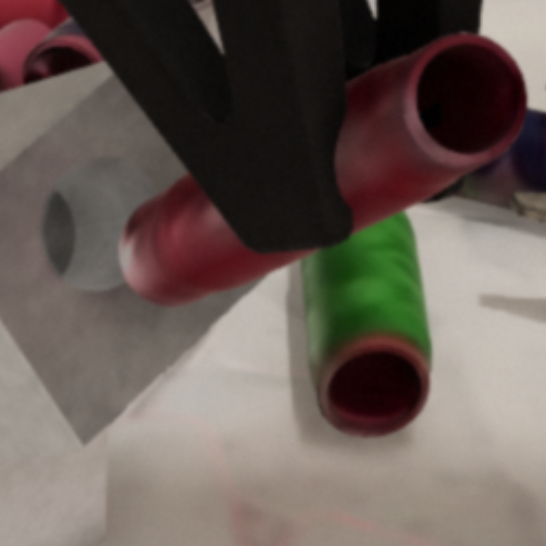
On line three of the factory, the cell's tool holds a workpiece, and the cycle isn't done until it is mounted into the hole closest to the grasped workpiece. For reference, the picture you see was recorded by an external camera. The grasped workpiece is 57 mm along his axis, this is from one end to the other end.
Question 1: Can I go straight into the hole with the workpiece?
No. Tilt the workpiece's tail end 8.7° toward the bottom of the picture and 4.9° to the far side, pivoting on its leading end. Move the workpiece 4.5 mm toward the top of the picture and 5.0 mm to the near side. Then slide it straight in.
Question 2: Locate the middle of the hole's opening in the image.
[101, 223]
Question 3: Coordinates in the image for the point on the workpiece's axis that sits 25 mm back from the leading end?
[289, 189]
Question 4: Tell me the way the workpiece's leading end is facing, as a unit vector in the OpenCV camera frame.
[-0.43, 0.25, 0.87]
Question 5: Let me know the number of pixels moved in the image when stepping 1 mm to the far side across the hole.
7.3
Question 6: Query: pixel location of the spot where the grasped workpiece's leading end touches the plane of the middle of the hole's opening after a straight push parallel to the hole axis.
[145, 255]
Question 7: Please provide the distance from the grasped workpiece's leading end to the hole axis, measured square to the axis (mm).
6.8
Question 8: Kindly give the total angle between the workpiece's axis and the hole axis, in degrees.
10.0
